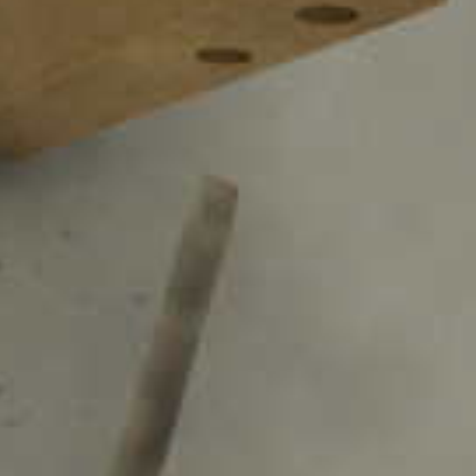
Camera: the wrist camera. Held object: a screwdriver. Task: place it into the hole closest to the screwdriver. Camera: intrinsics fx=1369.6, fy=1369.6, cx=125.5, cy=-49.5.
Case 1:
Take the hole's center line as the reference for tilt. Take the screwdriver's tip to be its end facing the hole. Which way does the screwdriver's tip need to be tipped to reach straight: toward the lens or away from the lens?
Toward the lens, by 9°.

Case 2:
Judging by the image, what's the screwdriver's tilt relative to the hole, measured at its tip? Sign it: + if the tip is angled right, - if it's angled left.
14°

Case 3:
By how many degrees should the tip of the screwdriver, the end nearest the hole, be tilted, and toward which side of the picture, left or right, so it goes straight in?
14° to the left

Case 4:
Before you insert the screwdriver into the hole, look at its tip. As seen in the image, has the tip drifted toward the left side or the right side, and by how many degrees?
The right side, 14 degrees
